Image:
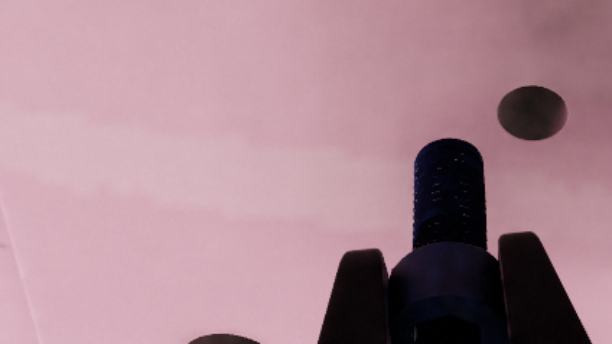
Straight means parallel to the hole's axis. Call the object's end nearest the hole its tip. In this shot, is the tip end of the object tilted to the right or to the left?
It's tilted to the left.
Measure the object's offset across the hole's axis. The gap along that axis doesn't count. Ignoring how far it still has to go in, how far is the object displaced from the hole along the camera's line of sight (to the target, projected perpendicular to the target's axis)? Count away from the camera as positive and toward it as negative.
-3.9 mm
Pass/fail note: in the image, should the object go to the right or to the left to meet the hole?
To the right
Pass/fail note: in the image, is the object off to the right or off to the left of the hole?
Off to the left
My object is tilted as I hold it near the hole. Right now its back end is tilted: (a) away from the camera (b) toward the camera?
b
